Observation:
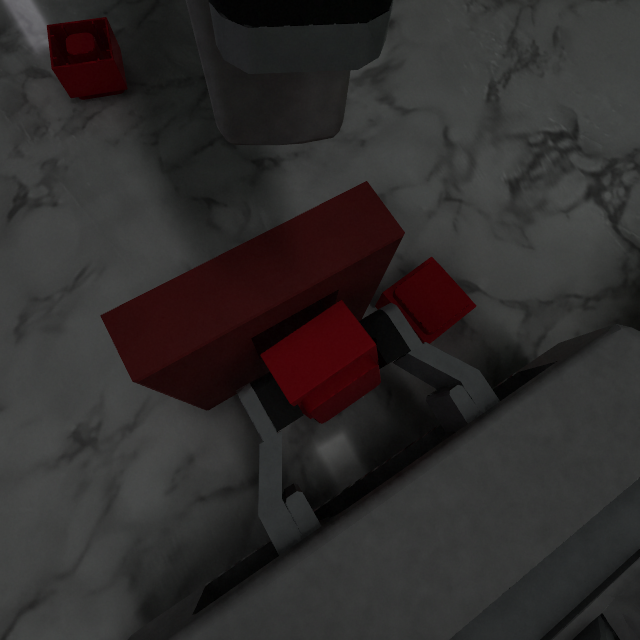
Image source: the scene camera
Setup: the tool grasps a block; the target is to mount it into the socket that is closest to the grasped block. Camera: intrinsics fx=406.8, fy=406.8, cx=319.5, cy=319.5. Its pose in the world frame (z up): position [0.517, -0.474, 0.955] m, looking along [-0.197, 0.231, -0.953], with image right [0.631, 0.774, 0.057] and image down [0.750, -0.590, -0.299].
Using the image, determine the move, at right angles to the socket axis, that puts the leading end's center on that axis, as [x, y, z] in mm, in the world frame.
[-0.2, -1.7, 1.1]
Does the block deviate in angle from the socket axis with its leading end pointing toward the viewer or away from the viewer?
Away
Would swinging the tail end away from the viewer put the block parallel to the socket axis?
Yes
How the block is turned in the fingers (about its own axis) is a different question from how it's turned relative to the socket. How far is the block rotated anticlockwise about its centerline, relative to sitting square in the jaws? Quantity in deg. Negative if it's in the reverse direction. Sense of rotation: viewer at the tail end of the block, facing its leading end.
11
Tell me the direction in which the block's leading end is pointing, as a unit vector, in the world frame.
[-0.97, 0.11, -0.19]
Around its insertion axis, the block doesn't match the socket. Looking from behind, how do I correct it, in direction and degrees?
Clockwise by 8°
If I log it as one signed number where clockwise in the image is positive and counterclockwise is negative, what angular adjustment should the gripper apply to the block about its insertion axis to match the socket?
8°
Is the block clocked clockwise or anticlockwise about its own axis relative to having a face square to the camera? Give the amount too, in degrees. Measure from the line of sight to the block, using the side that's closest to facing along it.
Clockwise, 1°
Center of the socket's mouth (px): (296, 327)
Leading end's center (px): (310, 342)
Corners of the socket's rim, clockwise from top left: (251, 338), (339, 289), (331, 318), (260, 359)
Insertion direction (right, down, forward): [-0.52, -0.82, 0.23]
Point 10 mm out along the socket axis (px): (310, 350)
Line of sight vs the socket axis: 76°
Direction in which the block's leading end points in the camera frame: [-0.54, -0.74, 0.40]
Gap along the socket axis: 7.0 mm
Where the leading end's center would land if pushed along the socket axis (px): (300, 325)
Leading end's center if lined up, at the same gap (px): (306, 343)
